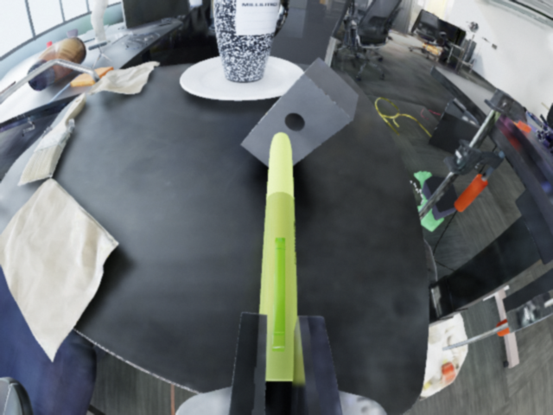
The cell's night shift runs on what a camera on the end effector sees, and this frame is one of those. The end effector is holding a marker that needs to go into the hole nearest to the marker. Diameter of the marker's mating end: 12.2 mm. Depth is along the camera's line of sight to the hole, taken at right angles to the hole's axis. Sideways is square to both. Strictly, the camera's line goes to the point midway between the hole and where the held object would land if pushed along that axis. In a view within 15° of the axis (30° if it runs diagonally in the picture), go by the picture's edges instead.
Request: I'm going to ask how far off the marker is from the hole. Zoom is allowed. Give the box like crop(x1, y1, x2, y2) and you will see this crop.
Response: crop(220, 80, 320, 180)
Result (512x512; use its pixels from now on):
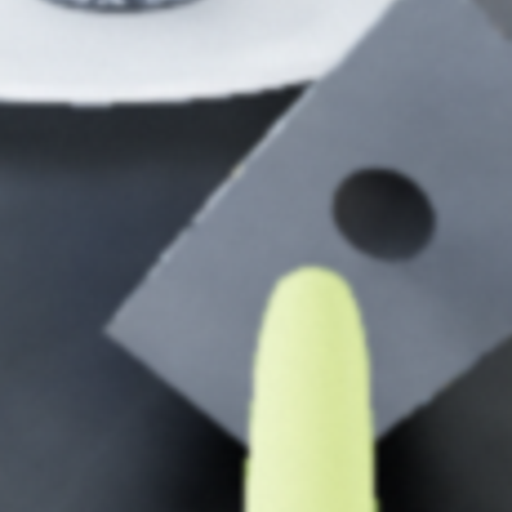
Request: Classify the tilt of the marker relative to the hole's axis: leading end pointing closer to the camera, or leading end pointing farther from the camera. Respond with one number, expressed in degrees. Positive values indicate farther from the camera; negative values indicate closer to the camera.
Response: 9
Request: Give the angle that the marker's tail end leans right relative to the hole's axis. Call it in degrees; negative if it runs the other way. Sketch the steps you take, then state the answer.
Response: Leading end at (312, 296)
30 mm back along its center line: (310, 464)
If it were straight, that would be at (212, 456)
The difference has a component of 86.8 px right
At about 10.08 px/mm, that's 86.8 / 10.08 = 8.6 mm
Its tail end leans asin(8.6 / 30) = 17° that way, so its leading end points left
=> 17
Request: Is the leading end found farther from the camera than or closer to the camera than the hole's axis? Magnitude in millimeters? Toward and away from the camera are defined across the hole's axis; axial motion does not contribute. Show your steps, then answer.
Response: Leading end at (312, 296), hole at (383, 215)
Gap along the axis ≈ 28.2 mm
Pushed straight in, it lands at (383, 187)
Its miss has a component of 23.8 px closer to the camera
Scale that way ≈ 6.11 px/mm
Offset = 23.8 / 6.11 = 3.9 mm
=> Closer, 3.9 mm
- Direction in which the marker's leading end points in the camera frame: [0.02, -0.76, 0.65]
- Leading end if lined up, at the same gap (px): (314, 327)
